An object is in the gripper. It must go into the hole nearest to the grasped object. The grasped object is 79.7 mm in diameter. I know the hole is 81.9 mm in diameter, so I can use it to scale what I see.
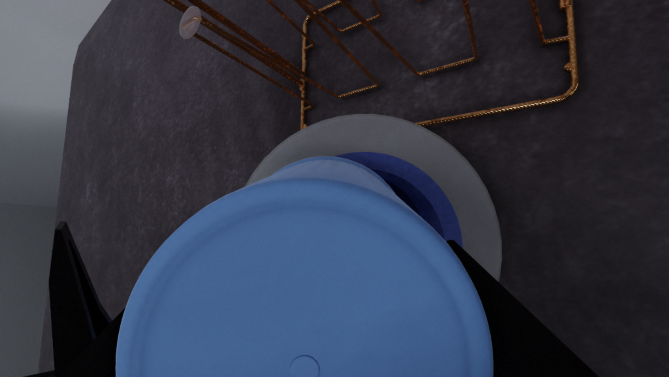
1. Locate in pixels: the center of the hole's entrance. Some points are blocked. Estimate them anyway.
[364, 248]
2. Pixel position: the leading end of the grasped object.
[325, 239]
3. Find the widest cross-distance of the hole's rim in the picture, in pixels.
162
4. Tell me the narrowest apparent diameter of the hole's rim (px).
159
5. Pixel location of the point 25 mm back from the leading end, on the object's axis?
[323, 251]
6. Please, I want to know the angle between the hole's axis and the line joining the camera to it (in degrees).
10
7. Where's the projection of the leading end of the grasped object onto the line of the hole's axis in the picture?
[366, 251]
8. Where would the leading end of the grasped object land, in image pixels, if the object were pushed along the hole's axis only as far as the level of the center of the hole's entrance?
[326, 237]
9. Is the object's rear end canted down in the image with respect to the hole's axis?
Yes
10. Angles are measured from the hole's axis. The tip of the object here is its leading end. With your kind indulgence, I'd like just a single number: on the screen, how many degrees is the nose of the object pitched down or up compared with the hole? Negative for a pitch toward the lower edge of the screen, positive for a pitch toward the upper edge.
+3°
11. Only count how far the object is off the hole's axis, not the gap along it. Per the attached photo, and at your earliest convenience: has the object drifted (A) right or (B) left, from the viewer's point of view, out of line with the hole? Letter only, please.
B
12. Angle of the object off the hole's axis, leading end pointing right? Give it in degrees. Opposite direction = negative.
-1
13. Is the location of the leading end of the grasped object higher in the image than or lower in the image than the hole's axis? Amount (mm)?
6 mm higher
